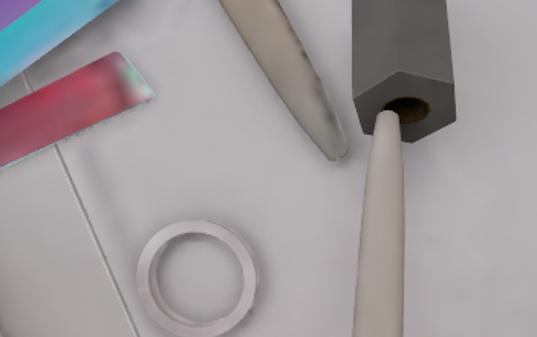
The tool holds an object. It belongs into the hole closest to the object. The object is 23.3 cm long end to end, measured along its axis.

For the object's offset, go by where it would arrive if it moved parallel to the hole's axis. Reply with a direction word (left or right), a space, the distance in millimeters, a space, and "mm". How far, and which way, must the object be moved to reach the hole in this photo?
right 6 mm
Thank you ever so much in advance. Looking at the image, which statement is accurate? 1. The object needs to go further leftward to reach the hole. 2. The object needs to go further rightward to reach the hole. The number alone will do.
2
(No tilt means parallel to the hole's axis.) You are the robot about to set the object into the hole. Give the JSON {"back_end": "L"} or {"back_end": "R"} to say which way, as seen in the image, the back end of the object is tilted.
{"back_end": "L"}
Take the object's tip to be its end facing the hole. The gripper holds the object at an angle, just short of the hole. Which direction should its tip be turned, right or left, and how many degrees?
Left, 4 degrees
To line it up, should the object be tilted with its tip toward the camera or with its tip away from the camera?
Tilt it 4° with its tip away from the camera.
